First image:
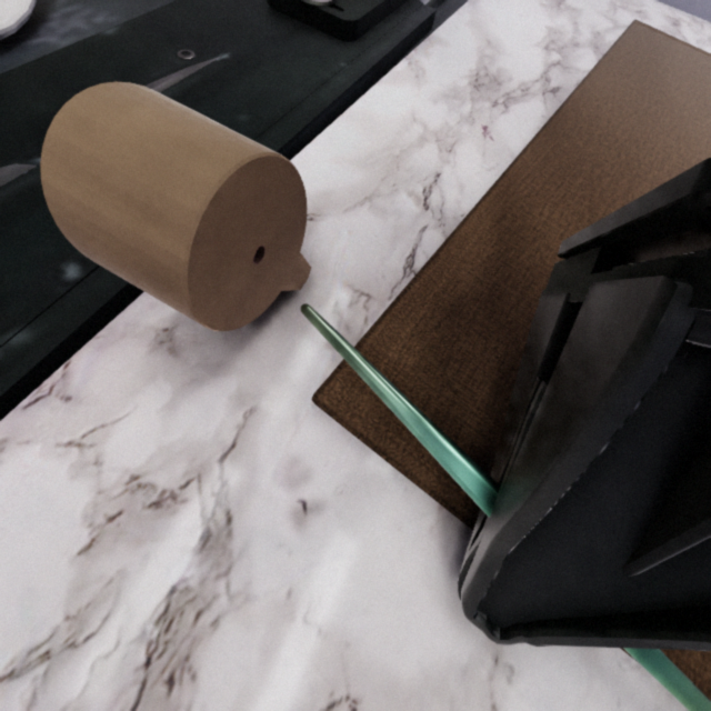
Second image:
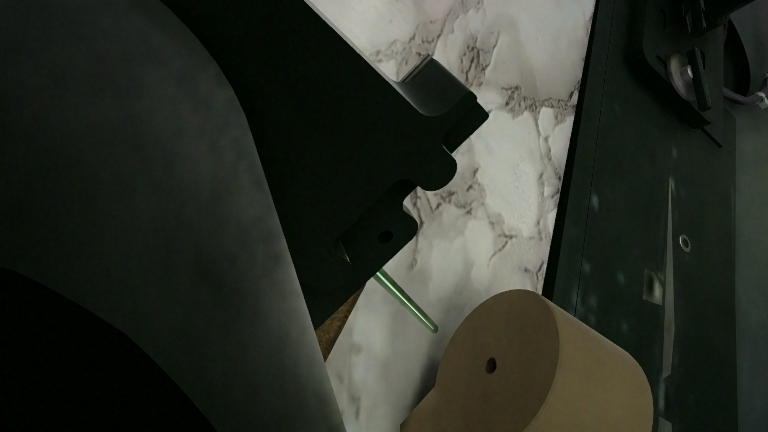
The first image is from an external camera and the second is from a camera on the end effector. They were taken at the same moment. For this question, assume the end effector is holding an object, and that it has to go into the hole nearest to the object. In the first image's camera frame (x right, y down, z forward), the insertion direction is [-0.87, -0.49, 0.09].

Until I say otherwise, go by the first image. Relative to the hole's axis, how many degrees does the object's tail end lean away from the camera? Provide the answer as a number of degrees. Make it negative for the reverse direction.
-5
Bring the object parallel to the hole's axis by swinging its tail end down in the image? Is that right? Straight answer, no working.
No
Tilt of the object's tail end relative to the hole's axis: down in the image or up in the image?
Down
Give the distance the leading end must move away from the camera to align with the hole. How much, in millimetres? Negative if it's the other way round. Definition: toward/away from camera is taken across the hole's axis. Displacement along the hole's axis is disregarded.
-3.8
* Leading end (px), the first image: [302, 305]
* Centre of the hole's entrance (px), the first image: [259, 255]
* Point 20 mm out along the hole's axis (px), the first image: [324, 290]
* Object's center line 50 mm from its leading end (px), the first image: [437, 440]
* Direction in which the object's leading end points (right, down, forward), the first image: [-0.70, -0.70, 0.13]
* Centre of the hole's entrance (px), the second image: [490, 365]
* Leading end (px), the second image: [437, 331]
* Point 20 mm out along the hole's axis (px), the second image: [434, 334]
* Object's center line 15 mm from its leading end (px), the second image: [398, 295]
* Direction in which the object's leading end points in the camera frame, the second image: [0.71, 0.68, 0.18]
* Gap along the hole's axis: 15.2 mm
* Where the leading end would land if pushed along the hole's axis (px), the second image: [477, 354]
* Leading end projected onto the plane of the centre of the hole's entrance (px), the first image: [255, 279]
